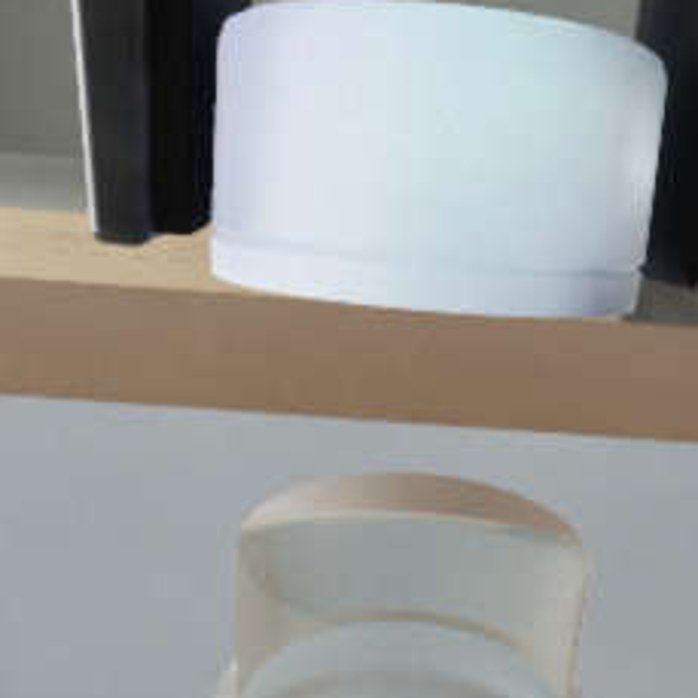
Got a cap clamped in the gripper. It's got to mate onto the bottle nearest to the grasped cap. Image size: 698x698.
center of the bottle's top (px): (415, 541)
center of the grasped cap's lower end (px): (425, 287)
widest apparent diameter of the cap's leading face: 425 px
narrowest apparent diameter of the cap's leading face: 39 px
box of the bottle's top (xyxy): [237, 472, 587, 638]
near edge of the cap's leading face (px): (422, 310)
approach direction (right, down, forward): [-0.07, 0.93, 0.37]
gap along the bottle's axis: 0.0231 m
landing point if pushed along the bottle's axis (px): (408, 519)
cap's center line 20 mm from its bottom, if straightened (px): (442, 46)
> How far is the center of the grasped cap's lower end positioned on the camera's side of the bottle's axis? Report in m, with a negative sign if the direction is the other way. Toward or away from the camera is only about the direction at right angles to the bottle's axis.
-0.0047
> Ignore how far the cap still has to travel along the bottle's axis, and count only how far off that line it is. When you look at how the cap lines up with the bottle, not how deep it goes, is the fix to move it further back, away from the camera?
No
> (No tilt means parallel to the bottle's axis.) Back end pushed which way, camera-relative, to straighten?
Toward the camera.
